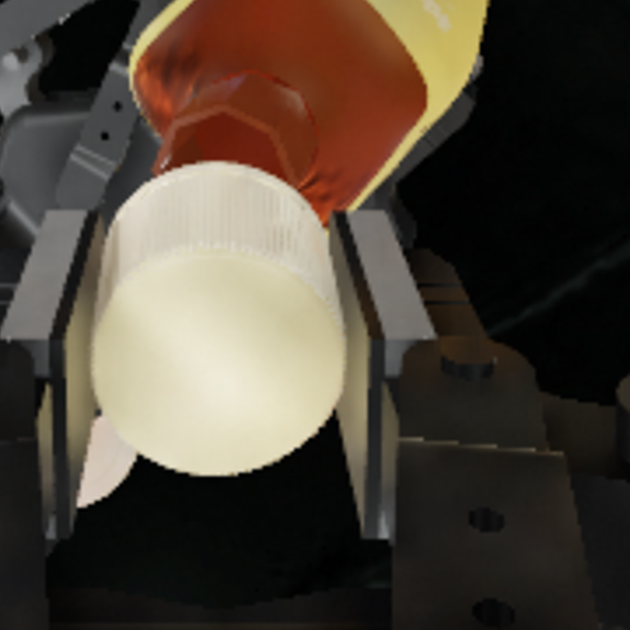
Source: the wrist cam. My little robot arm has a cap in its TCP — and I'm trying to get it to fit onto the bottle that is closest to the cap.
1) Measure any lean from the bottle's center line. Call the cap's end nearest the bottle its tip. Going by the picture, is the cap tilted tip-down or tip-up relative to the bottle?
tip-up

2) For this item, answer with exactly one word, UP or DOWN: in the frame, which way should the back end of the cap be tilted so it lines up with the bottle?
UP

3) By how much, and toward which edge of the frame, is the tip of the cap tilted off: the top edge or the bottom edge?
2.6° toward the top edge

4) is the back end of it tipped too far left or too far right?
right

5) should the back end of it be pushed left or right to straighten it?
left

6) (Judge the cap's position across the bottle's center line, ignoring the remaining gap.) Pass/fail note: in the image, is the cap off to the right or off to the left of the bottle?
Off to the right
